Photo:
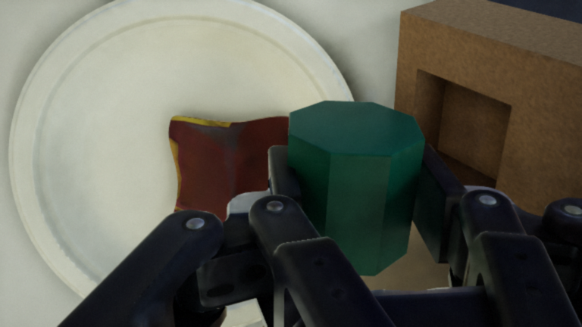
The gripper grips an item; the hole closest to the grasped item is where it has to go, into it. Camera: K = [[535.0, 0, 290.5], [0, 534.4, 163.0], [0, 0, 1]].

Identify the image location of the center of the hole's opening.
[453, 138]

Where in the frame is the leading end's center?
[385, 165]

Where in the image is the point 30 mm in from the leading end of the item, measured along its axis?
[324, 197]

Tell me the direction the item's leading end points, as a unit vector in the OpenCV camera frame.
[0.71, -0.31, 0.63]

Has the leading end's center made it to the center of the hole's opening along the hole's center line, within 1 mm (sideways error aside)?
No

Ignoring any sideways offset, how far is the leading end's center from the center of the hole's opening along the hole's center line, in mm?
32.5 mm

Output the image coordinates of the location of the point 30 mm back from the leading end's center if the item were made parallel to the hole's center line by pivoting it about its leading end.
[313, 200]

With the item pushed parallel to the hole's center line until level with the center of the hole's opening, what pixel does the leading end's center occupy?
[452, 133]

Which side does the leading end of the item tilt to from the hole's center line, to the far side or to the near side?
Far side

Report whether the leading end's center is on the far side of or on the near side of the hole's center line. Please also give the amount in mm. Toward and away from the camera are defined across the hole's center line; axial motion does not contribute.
Near side, 0.6 mm

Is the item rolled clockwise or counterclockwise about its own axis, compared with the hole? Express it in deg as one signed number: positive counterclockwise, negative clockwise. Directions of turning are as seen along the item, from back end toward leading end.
1

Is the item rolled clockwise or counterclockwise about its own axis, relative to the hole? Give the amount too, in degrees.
Counterclockwise, 1 degree

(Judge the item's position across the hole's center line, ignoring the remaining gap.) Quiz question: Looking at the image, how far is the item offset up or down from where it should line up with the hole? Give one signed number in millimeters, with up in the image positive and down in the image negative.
+1.8 mm

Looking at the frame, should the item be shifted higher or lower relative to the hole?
Lower
